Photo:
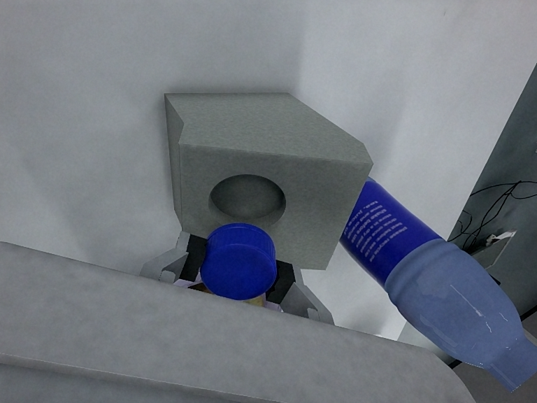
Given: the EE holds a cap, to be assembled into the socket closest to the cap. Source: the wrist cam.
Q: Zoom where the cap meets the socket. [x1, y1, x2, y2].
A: [150, 140, 310, 300]
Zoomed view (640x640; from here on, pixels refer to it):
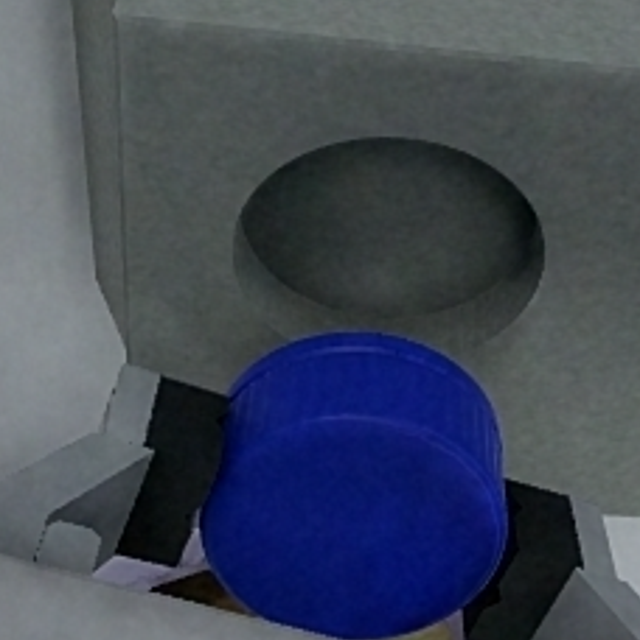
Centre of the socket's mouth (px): (388, 261)
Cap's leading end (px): (356, 449)
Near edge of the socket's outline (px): (392, 136)
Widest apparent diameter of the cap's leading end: 288 px
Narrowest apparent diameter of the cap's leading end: 225 px
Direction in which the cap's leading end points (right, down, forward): [-0.06, -0.50, 0.86]
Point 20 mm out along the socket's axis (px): (388, 363)
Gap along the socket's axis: 21 mm
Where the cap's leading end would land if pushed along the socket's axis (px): (359, 342)
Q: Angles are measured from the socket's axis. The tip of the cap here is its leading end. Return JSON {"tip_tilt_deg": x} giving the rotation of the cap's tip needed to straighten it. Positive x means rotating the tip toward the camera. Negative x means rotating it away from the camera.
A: {"tip_tilt_deg": 12}
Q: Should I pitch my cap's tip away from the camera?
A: No.
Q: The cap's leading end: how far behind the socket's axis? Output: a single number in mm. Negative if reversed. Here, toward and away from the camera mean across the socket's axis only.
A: 17
